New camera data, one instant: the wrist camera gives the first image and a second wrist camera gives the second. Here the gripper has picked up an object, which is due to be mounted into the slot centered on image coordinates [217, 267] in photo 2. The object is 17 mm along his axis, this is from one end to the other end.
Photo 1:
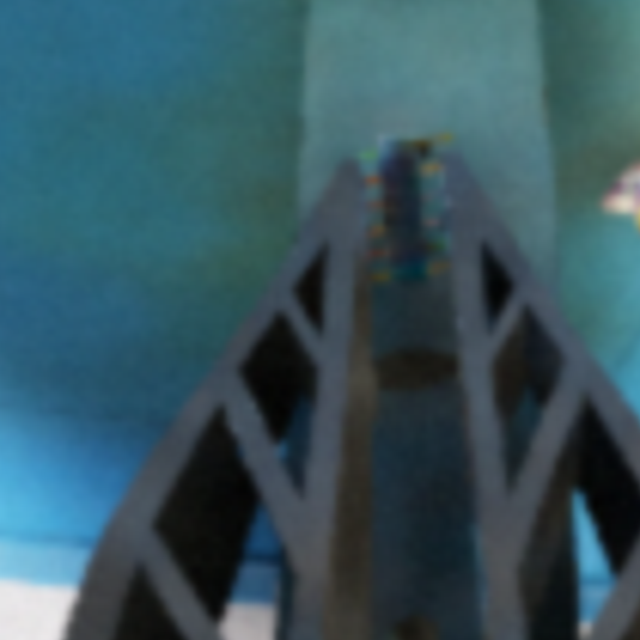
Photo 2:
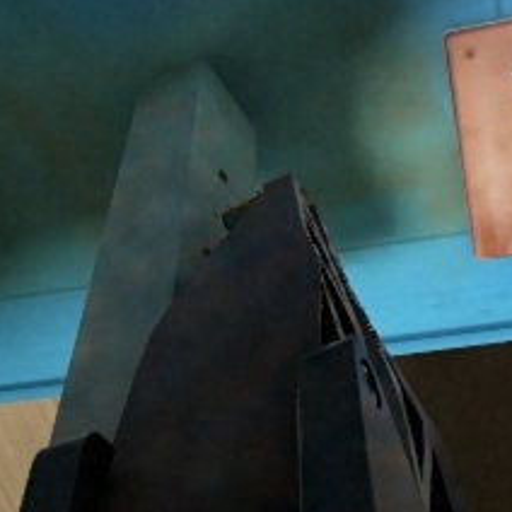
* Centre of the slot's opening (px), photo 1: [416, 369]
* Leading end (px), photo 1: [415, 278]
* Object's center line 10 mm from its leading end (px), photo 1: [410, 200]
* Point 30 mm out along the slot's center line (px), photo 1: [369, 157]
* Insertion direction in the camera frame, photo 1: [0.18, 0.54, 0.82]
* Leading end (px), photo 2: [223, 228]
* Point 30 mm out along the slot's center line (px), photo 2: [371, 199]
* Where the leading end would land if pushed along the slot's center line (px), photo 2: [219, 230]
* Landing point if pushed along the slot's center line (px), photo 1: [416, 282]
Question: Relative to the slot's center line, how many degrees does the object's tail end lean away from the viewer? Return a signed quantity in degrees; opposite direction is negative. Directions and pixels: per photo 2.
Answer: 8
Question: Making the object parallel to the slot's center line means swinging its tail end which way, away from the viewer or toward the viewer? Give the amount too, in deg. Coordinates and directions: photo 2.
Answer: 8° toward
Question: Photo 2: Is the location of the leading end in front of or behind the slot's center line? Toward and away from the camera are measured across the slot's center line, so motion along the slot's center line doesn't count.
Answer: Behind
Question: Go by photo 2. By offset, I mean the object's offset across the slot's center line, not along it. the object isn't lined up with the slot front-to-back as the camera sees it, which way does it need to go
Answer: forward, toward the camera
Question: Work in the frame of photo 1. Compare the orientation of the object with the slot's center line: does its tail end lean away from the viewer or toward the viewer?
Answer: Away
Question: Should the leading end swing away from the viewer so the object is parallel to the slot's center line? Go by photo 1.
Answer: Yes
